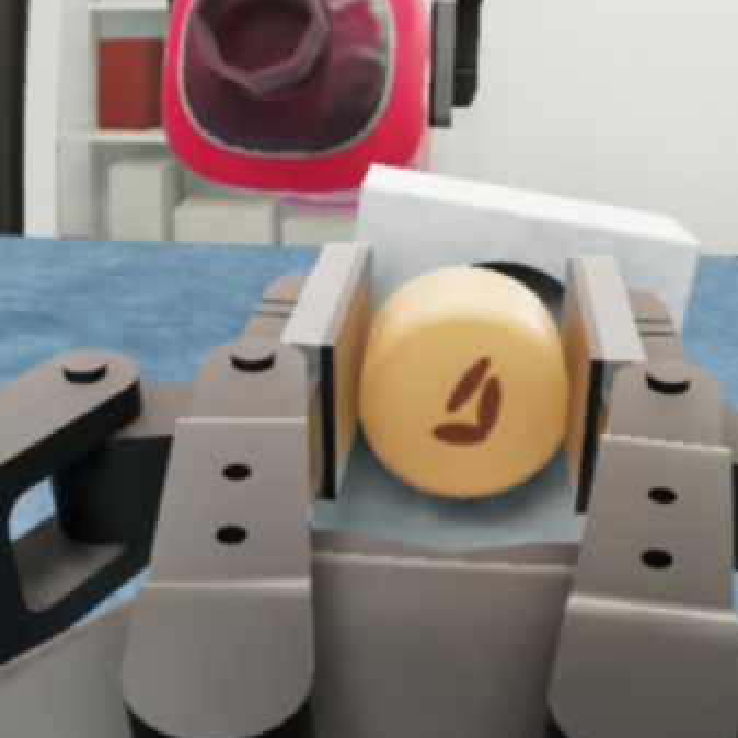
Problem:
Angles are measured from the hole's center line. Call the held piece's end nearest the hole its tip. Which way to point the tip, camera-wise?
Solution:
Away from the camera.

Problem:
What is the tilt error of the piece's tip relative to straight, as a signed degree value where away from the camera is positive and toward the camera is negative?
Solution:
-5.2°

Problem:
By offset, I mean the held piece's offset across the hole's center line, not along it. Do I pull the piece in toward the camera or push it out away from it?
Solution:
Push it out away from the camera, 2.5 mm.

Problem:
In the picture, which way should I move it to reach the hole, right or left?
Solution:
right

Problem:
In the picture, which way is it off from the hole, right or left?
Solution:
left
